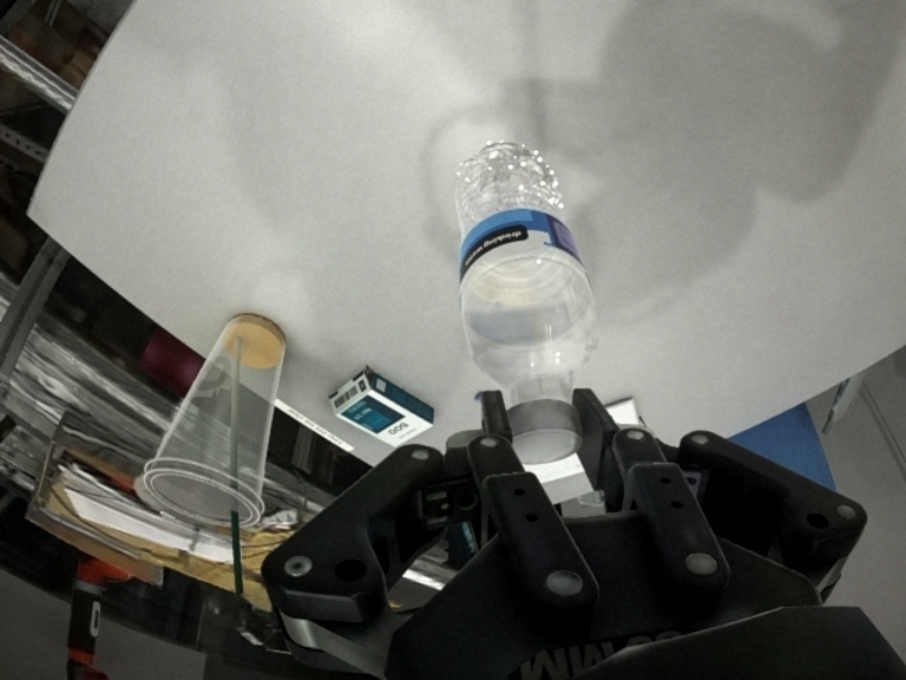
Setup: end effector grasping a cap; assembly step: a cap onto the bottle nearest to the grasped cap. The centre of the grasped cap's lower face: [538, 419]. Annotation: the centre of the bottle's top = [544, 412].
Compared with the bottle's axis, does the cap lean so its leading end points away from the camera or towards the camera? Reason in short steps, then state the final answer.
If it were straight, the cap would be seen about 56° from end-on
It's seen about 62° from end-on
Its tail end leans 62 - 56 = 6° away from the camera, so its leading end points towards the camera
=> towards

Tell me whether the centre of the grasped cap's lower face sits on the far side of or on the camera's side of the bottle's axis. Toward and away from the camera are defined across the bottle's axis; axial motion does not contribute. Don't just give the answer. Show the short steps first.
Leading end at [538, 419], bottle at [544, 412]
Gap along the axis ≈ 7.0 mm
Pushed straight on, it lands at [536, 403]
Its miss has a component of 9.8 px towards the camera
Scale that way ≈ 1.55 px/mm
Offset = 9.8 / 1.55 = 6.3 mm
=> camera's side
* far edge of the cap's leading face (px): [541, 436]
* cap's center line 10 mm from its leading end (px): [541, 444]
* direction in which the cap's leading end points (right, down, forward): [-0.01, -0.78, 0.62]
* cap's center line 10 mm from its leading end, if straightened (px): [541, 442]
